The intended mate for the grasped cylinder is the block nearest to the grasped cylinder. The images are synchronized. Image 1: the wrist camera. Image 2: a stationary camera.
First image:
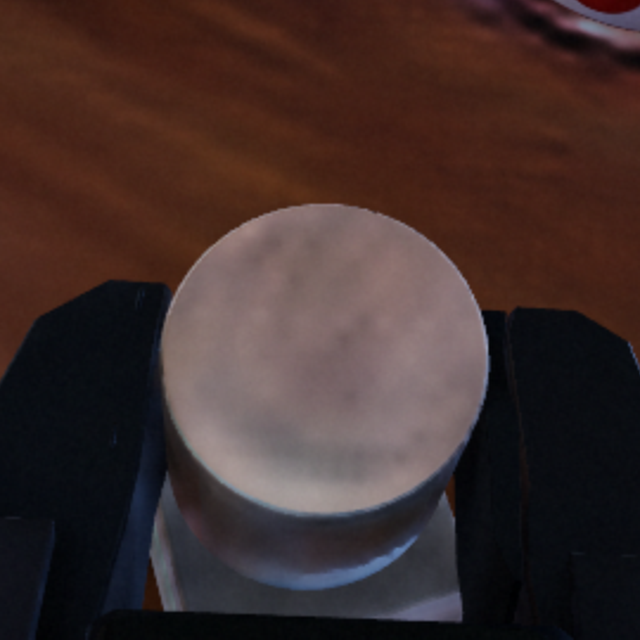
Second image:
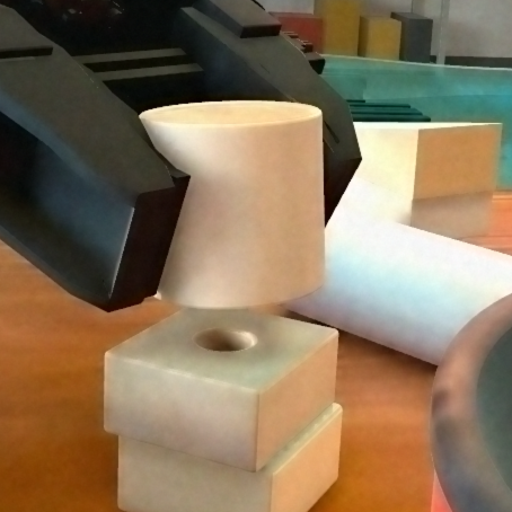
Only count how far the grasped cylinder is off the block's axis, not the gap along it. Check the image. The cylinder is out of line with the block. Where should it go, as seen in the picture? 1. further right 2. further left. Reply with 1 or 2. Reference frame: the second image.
2

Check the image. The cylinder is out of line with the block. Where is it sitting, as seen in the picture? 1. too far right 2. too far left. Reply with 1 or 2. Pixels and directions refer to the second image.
1

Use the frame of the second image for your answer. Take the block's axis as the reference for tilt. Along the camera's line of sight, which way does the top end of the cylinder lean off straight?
Away from the camera

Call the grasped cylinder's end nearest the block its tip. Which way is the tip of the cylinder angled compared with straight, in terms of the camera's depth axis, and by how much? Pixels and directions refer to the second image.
Toward the camera, 3°

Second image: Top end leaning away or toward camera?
away

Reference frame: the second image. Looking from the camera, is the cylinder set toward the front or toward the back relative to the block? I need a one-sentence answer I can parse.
It is set toward the front.

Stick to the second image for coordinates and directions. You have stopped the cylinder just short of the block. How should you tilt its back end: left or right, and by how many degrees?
Right, 4°

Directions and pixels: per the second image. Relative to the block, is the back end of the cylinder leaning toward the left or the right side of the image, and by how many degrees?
Toward the left side, 4 degrees

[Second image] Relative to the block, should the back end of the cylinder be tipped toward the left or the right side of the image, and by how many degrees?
Toward the right side, 4 degrees
